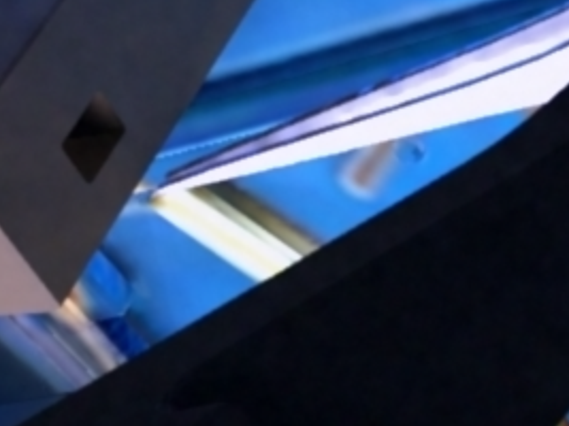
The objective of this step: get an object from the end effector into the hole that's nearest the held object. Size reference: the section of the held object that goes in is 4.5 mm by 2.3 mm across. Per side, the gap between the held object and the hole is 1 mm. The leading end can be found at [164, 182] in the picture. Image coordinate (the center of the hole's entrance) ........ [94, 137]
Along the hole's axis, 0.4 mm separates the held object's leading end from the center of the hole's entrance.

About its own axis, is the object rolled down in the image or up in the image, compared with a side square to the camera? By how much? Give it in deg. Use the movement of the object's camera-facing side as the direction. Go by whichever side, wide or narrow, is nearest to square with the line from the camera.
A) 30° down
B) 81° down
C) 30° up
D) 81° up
A
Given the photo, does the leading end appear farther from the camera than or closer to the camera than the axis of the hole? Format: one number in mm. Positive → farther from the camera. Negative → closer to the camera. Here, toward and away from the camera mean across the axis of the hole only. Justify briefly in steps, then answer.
Leading end at [164, 182], hole at [94, 137]
Gap along the axis ≈ 0.4 mm
Pushed straight in, it lands at [160, 182]
Its miss has a component of 61.0 px farther from the camera
Scale that way ≈ 8.72 px/mm
Offset = 61.0 / 8.72 = 7.0 mm
=> 7.0
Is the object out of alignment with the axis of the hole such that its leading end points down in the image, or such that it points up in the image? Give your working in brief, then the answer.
Leading end at [164, 182]
30 mm back along its center line: [466, 82]
If it were straight, that would be at [490, 146]
The difference has a component of 66.0 px up in the image
At about 14.28 px/mm, that's 66.0 / 14.28 = 4.6 mm
Its rear end leans asin(4.6 / 30) = 9° that way, so its leading end points down in the image
=> down
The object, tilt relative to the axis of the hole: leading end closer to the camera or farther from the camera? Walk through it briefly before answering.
If it were straight, the object would be seen about 49° from end-on
It's seen about 47° from end-on
Its rear end leans 49 - 47 = 2° closer to the camera, so its leading end points farther from the camera
=> farther
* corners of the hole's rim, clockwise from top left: [99, 88], [127, 129], [89, 186], [59, 146]
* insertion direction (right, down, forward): [-0.83, 0.11, 0.54]
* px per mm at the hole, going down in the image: 13.2
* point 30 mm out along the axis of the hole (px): [424, 95]
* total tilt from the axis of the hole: 9°
